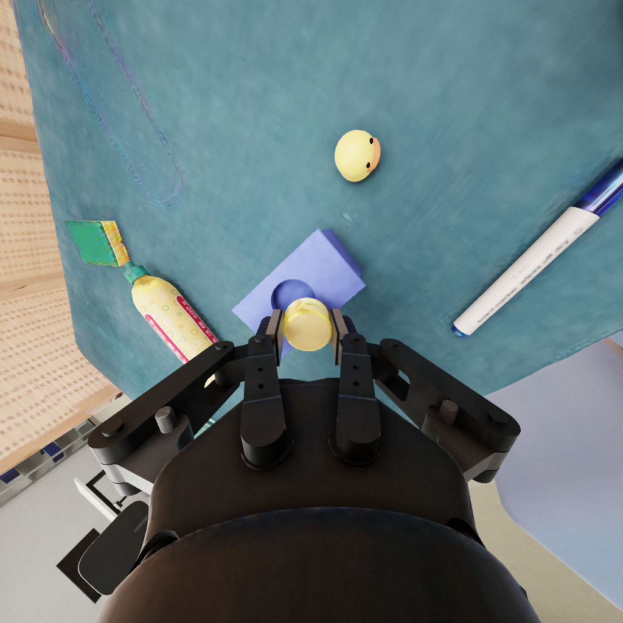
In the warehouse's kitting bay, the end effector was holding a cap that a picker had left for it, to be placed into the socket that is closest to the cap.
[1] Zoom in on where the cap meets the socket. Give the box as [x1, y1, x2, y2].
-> [250, 240, 380, 370]
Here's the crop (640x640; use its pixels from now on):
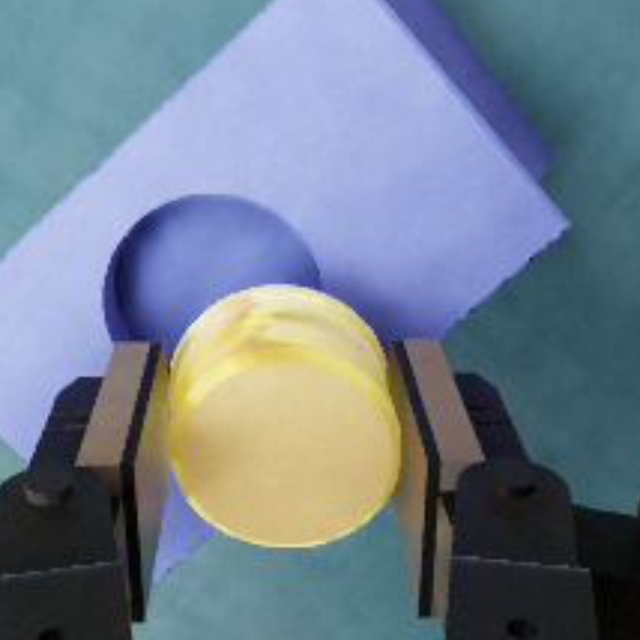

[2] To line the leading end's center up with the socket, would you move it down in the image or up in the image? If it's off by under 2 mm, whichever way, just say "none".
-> up

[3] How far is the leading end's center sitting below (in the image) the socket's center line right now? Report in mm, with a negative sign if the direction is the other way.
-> +11.0

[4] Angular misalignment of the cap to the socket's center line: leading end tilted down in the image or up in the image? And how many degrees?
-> up, 9 degrees

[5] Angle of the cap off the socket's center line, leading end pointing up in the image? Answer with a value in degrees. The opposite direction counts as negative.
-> +9

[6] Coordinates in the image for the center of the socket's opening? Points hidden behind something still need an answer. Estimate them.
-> [213, 302]

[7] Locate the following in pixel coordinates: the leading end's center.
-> [279, 384]

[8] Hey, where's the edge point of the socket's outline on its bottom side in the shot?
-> [215, 408]

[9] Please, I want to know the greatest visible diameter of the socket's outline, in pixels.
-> 222 px

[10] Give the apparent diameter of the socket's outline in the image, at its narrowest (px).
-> 211 px

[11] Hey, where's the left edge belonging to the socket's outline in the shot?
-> [102, 303]

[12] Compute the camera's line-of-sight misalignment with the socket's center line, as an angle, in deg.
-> 12 degrees

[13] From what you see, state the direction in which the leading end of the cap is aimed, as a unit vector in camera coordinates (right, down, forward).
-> [-0.04, -0.40, 0.92]

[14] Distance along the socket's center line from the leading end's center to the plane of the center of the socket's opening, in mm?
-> Can't tell exactly when looking along the axis: probably 2 to 20 mm. A look from the side would settle it.

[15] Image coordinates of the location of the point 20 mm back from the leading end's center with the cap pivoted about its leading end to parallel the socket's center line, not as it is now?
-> [281, 425]

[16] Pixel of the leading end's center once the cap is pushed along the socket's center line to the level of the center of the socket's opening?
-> [278, 369]
